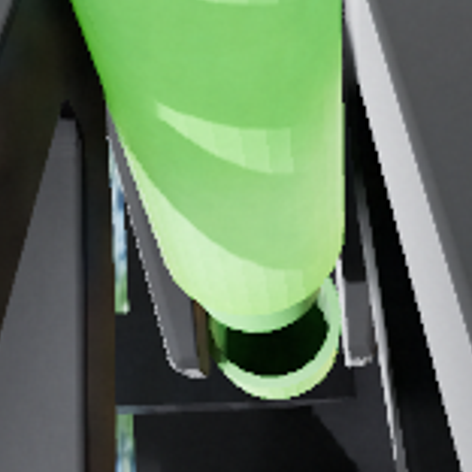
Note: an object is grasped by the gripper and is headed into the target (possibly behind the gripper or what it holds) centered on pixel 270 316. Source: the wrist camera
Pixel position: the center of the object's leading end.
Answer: (258,269)
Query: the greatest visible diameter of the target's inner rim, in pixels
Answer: 122
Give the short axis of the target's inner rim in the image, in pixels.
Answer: 118
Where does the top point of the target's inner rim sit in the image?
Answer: (269,257)
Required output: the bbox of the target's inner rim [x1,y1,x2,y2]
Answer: [210, 258, 329, 376]
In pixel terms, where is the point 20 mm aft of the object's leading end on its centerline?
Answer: (242,185)
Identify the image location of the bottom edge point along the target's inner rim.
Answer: (270,378)
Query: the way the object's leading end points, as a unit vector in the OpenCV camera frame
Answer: [0.09, 0.44, 0.89]
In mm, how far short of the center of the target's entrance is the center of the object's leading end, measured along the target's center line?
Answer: Unclear when looking along the axis: roughly 21 to 37 mm. A look from the side would help.
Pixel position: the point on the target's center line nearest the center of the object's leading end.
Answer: (260,285)
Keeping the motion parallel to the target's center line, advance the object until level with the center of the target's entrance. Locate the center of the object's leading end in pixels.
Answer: (267,303)
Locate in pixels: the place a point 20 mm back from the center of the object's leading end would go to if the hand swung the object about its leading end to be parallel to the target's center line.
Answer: (247,232)
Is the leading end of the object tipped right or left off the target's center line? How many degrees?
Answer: 1° right
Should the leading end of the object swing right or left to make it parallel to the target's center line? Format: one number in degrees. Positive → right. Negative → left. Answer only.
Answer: -1
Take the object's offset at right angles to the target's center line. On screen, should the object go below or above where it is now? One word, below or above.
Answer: below
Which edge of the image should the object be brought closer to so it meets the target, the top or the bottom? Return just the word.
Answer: bottom
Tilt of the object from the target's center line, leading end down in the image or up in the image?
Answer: down
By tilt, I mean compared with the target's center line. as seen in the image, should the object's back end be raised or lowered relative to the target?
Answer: it should be lowered.
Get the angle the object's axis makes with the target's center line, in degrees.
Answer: 14
